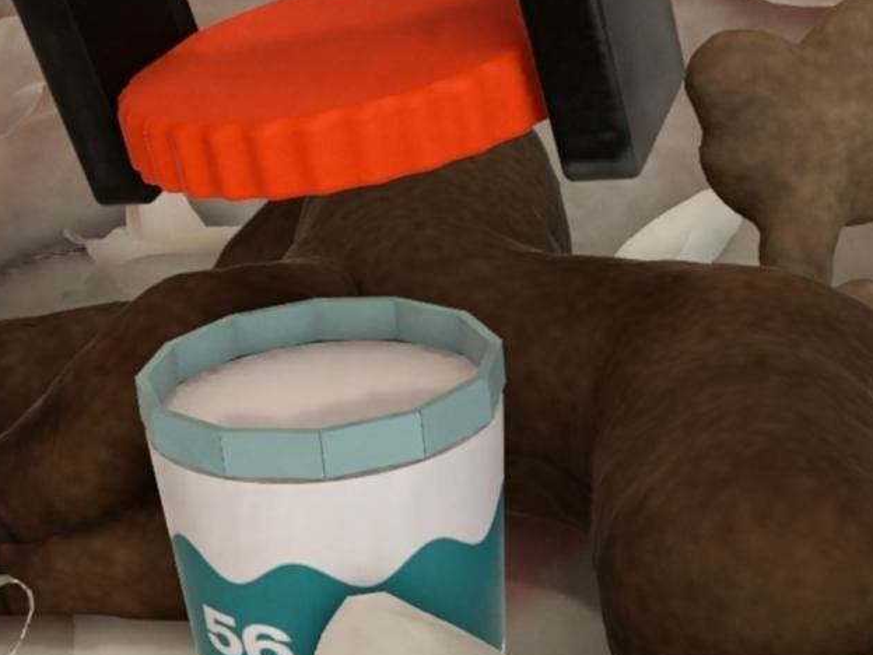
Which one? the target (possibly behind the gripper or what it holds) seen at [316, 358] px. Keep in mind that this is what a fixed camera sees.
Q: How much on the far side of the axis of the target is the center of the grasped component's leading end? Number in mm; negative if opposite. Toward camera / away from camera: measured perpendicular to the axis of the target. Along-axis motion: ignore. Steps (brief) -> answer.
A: Lower end at [367, 103], target at [316, 358]
Gap along the axis ≈ 36.6 mm
Pushed straight on, it lands at [401, 418]
Its miss has a component of 68.1 px towards the camera
Scale that way ≈ 3.19 px/mm
Offset = 68.1 / 3.19 = 21.3 mm
Answer: -21.3
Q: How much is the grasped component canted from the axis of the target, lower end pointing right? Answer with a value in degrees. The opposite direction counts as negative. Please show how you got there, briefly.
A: Lower end at [367, 103]
10 mm back along its center line: [345, 14]
If it were straight, that would be at [357, 11]
The difference has a component of 12.3 px left
At about 9.55 px/mm, that's 12.3 / 9.55 = 1.3 mm
Its top leans asin(1.3 / 10) = 7° that way, so its lower end points right
Answer: 7
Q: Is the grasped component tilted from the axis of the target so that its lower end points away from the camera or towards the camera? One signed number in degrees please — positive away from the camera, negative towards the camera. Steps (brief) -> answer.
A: Lower end at [367, 103]
10 mm back along its center line: [345, 14]
If it were straight, that would be at [357, 11]
The difference has a component of 1.3 px towards the camera
At about 1.58 px/mm, that's 1.3 / 1.58 = 0.8 mm
Its top leans asin(0.8 / 10) = 5° that way, so its lower end points away from the camera
Answer: 5
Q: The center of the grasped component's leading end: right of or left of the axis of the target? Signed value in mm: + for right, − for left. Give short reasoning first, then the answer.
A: Lower end at [367, 103], target at [316, 358]
Gap along the axis ≈ 36.6 mm
Pushed straight on, it lands at [401, 418]
Its miss has a component of 77.3 px right
Scale that way ≈ 8.44 px/mm
Offset = 77.3 / 8.44 = 9.2 mm
Answer: 9.2
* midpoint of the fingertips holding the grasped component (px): [380, 174]
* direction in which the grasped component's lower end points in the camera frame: [0.27, 0.91, 0.31]
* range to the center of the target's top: 21.1 cm
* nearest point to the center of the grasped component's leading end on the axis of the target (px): [281, 74]
